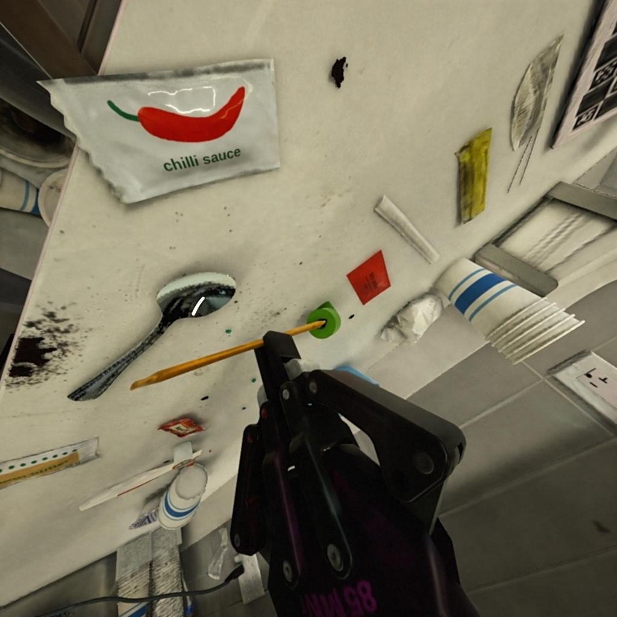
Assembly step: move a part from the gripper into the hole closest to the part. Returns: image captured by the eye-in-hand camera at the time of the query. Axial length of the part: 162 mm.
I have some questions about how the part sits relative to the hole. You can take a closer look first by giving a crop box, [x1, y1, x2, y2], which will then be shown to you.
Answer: [280, 260, 380, 360]
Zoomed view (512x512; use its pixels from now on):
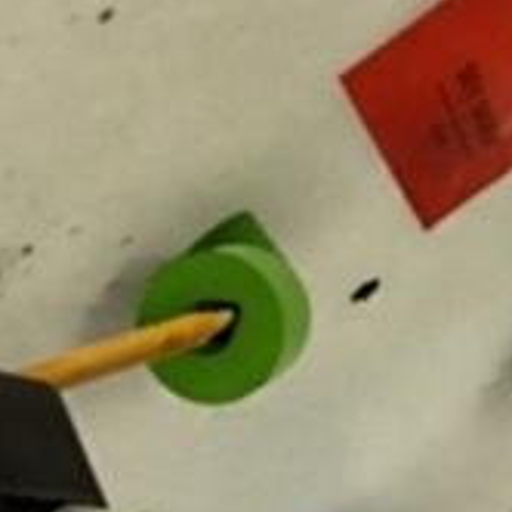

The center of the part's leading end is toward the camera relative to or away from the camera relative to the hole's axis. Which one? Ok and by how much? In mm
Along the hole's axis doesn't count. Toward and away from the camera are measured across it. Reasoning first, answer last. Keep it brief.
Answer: Leading end at (214, 323), hole at (207, 327)
Gap along the axis ≈ 10.7 mm
Pushed straight in, it lands at (228, 318)
Its miss has a component of 23.0 px toward the camera
Scale that way ≈ 4.54 px/mm
Offset = 23.0 / 4.54 = 5.1 mm
Answer: Toward, 5.1 mm

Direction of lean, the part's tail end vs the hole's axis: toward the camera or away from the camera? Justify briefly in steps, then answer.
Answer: Leading end at (214, 323)
50 mm back along its center line: (82, 367)
If it were straight, that would be at (127, 353)
The difference has a component of 48.6 px away from the camera
At about 5.78 px/mm, that's 48.6 / 5.78 = 8.4 mm
Its tail end leans asin(8.4 / 50) = 10° that way, so its leading end points toward the camera
Answer: Away

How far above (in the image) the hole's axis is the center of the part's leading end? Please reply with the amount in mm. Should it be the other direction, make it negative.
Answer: 0.4
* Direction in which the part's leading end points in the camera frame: [0.48, -0.08, 0.87]
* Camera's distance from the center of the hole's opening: 23.1 cm
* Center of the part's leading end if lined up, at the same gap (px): (193, 332)
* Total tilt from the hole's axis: 10°
